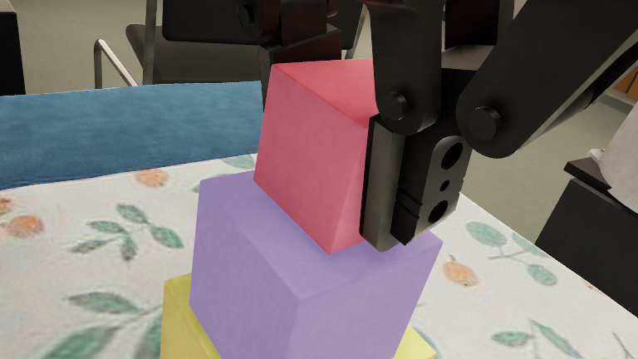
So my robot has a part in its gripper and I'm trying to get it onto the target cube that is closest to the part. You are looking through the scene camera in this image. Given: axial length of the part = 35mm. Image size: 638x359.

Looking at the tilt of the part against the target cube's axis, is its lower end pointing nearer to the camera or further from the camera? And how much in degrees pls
0.5° further
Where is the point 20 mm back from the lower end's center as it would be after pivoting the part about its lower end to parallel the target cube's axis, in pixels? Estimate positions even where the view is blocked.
(353, 138)
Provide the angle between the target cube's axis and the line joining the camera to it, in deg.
55.8
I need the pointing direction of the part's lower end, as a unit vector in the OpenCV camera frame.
[-0.20, 0.83, 0.52]
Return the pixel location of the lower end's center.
(336, 200)
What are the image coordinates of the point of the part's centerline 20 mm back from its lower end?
(353, 138)
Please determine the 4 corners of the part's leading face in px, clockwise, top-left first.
(252, 180), (342, 159), (420, 220), (328, 256)
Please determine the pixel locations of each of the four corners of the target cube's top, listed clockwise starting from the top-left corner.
(198, 179), (335, 153), (445, 241), (298, 300)
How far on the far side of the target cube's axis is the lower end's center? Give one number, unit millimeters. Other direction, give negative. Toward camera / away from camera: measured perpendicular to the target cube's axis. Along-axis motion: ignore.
2.8
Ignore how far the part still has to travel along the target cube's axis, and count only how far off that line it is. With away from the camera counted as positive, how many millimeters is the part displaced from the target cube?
2.8 mm
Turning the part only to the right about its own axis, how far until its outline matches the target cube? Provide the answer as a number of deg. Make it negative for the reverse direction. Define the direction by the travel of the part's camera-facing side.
-2.0
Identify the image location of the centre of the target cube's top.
(321, 210)
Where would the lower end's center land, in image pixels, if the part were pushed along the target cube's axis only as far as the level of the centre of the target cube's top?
(334, 208)
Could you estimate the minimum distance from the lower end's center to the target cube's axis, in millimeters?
4.4
